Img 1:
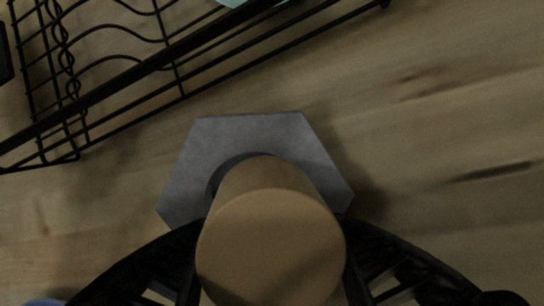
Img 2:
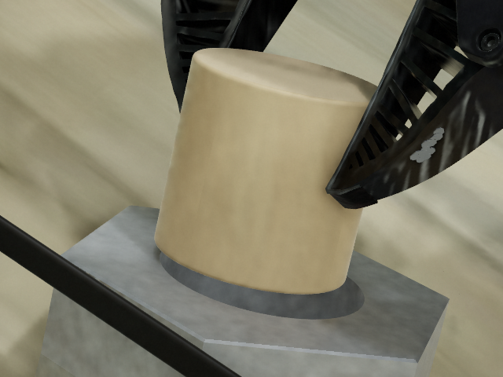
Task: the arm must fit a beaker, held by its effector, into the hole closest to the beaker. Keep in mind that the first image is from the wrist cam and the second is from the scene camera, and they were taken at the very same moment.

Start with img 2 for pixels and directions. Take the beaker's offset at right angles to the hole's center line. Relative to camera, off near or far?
Far
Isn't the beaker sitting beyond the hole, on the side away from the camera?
Yes
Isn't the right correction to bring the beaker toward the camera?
Yes
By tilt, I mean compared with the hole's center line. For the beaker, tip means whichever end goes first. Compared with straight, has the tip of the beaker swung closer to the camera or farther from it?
closer
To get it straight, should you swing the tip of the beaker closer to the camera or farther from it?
farther
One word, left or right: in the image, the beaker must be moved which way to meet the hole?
right
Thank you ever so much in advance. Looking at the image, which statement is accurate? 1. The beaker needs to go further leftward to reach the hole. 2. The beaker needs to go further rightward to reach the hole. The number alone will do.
2
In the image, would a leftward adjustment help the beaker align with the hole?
No
